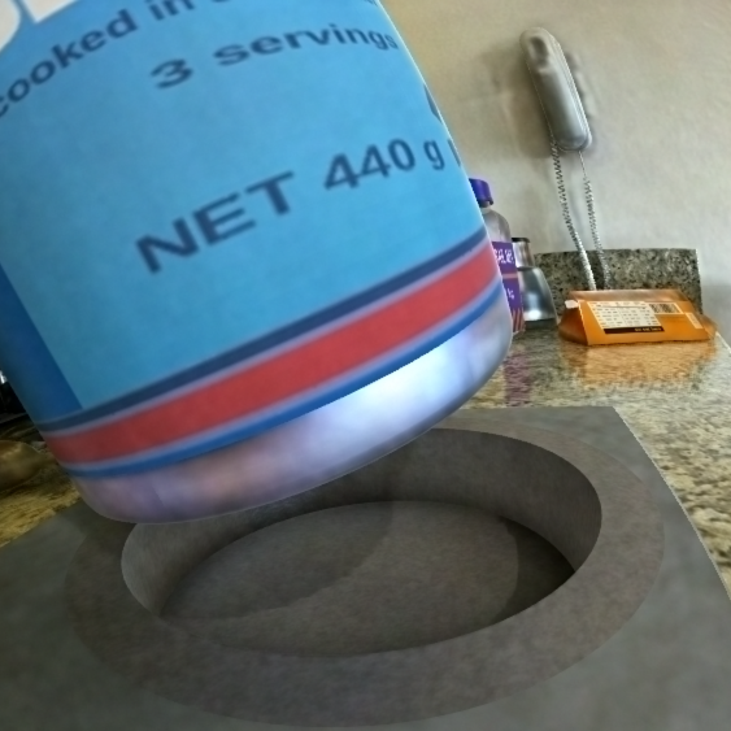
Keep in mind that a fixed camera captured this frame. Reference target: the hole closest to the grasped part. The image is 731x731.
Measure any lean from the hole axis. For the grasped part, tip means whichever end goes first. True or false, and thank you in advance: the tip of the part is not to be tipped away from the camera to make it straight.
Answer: True
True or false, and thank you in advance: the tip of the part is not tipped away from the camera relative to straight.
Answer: False
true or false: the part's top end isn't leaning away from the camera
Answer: true
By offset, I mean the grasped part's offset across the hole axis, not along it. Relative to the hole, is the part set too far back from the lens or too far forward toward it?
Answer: Too far back from the lens, 7.1 mm.
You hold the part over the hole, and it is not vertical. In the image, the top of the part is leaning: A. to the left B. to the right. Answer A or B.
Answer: A
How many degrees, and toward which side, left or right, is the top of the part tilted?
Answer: 12 degrees, left
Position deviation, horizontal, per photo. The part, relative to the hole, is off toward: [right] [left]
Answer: Left
